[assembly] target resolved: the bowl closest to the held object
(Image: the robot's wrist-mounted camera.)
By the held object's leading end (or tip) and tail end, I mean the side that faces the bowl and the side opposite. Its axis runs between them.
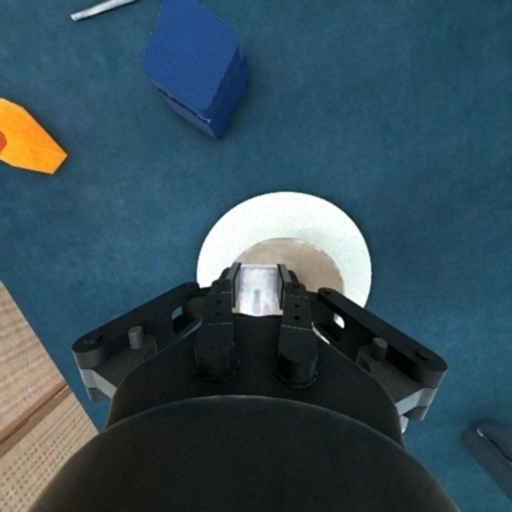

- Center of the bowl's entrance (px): (282,298)
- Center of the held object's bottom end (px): (257,294)
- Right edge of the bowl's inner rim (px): (342,294)
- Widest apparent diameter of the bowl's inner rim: 118 px
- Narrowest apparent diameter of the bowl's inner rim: 107 px
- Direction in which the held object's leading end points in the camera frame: [0.03, -0.15, 0.99]
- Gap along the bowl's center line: 11.6 mm
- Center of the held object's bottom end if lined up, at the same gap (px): (283,304)
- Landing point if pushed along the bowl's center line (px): (258,289)
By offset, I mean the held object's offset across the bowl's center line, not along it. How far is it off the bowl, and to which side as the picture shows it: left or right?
22.9 mm to the left
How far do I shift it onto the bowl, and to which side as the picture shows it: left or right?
22.9 mm to the right
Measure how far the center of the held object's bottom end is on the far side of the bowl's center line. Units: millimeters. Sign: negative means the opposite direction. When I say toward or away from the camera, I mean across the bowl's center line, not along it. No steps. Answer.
-11.4
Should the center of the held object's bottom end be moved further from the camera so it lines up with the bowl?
Yes
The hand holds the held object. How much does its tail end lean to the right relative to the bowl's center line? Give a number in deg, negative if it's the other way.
1
